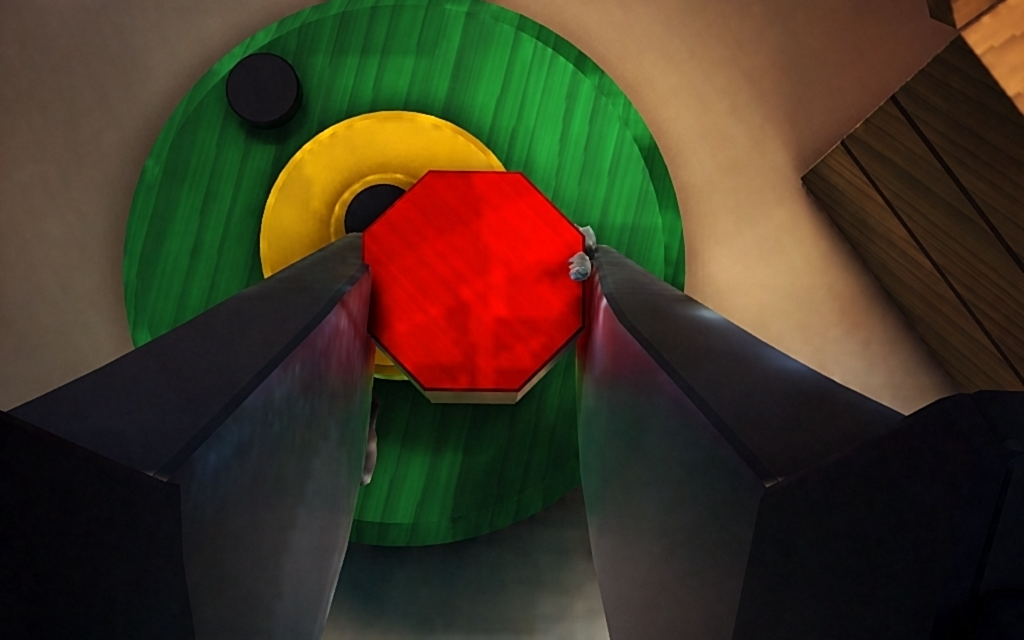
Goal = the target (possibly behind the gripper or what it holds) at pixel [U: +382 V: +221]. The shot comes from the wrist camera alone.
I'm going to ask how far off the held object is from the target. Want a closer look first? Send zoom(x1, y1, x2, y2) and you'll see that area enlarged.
zoom(280, 80, 750, 550)
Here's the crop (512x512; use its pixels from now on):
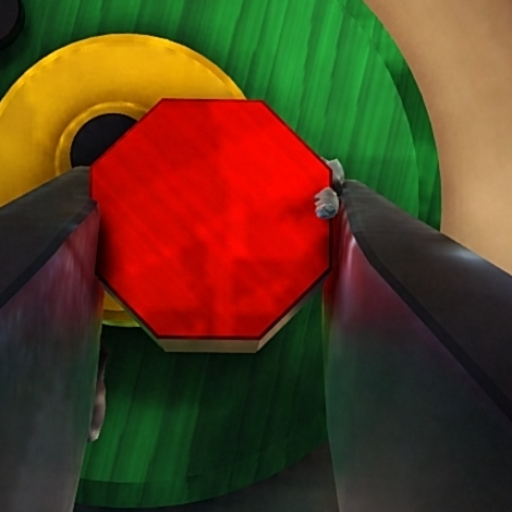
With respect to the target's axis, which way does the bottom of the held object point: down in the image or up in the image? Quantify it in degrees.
2 degrees down
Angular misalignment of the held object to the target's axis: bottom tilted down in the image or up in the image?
Down
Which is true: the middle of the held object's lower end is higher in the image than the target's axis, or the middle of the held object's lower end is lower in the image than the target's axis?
Lower
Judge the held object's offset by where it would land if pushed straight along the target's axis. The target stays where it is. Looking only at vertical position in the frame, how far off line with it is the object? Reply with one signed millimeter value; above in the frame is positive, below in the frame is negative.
-8.6 mm
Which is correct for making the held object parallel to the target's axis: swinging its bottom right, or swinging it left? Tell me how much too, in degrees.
1 degree right
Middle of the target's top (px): (112, 154)
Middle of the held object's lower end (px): (212, 244)
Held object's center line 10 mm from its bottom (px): (211, 226)
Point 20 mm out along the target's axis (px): (86, 107)
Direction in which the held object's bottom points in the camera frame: [-0.02, 0.14, 0.99]
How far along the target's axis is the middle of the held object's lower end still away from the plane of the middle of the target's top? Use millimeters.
Can't tell exactly from nearly end-on: about 0 to 7 mm. A side view would settle it.
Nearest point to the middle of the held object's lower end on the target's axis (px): (111, 153)
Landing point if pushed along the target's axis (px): (212, 245)
